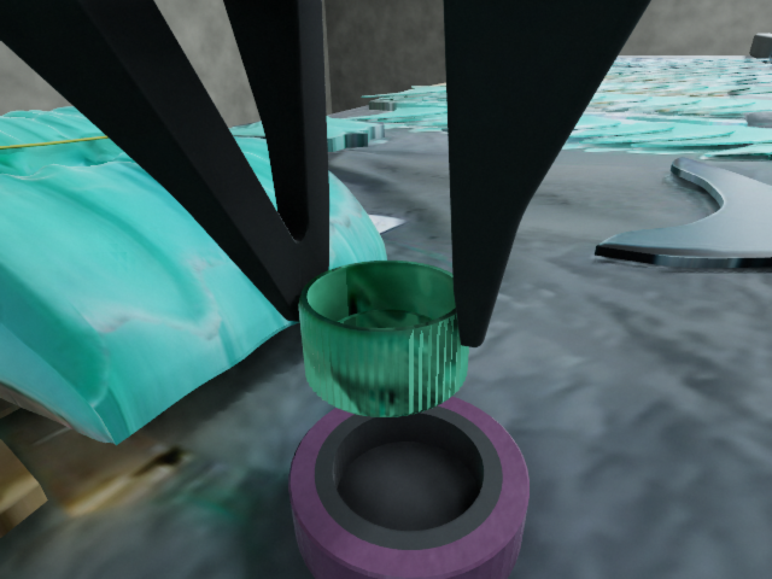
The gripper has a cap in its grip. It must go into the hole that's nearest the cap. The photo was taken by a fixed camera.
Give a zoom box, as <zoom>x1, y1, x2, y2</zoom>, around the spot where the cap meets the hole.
<zoom>110, 119, 570, 579</zoom>
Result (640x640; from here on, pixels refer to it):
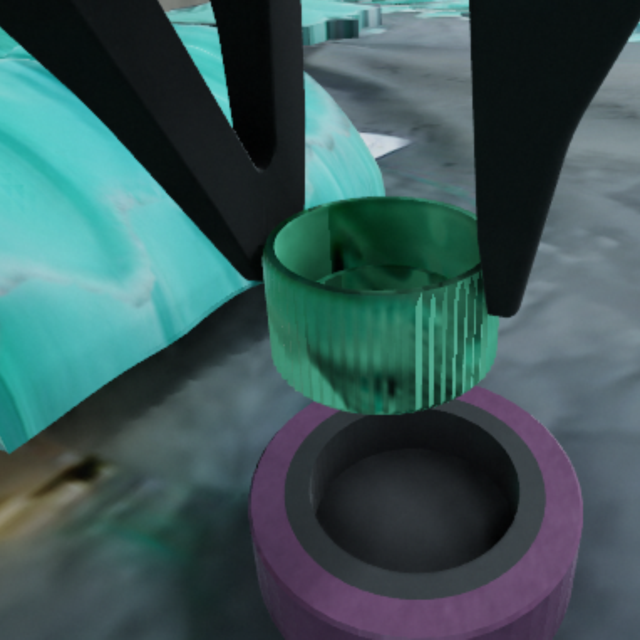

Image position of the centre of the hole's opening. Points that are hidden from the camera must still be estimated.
(413, 479)

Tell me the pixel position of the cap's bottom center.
(384, 346)

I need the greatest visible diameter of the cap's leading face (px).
224 px

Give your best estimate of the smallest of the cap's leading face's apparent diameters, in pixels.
127 px

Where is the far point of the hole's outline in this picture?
(411, 407)

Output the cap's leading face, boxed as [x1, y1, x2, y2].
[272, 292, 496, 419]

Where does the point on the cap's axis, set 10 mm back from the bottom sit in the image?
(382, 284)

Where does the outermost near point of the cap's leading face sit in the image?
(382, 420)

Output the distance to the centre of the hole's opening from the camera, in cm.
11.8 cm

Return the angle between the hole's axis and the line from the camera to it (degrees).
43°

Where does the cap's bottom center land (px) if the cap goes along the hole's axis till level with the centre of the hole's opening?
(387, 487)

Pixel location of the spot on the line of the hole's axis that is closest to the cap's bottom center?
(414, 339)

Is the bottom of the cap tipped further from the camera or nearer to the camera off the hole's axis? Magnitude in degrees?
nearer, 3°

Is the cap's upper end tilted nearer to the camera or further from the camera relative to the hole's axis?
further

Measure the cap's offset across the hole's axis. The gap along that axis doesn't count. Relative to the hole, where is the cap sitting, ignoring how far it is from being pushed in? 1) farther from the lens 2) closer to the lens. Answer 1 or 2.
2

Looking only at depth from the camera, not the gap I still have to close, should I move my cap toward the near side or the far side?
Toward the far side.
